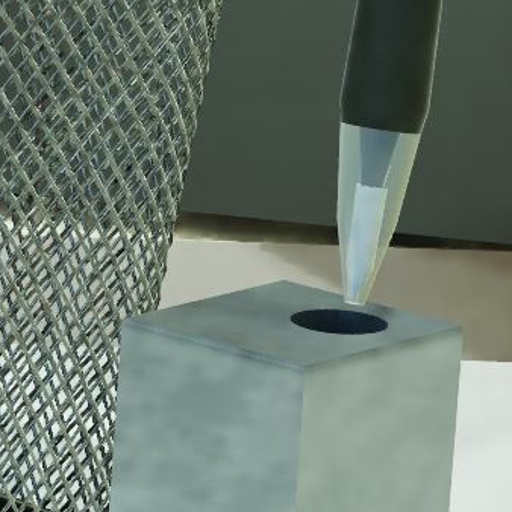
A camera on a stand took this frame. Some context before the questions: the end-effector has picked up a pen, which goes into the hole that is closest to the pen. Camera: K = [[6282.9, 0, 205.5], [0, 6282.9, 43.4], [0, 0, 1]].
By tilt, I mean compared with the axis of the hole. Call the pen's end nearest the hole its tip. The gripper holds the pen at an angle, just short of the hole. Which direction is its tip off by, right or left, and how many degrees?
Left, 4 degrees
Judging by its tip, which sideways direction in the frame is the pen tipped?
Left
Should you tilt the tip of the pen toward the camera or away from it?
away
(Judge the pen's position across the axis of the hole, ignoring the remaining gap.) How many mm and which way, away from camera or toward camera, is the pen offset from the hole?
1.8 mm away from the camera.
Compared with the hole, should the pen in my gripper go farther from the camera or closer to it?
It should go closer to the camera.
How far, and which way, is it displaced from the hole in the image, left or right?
1.6 mm right
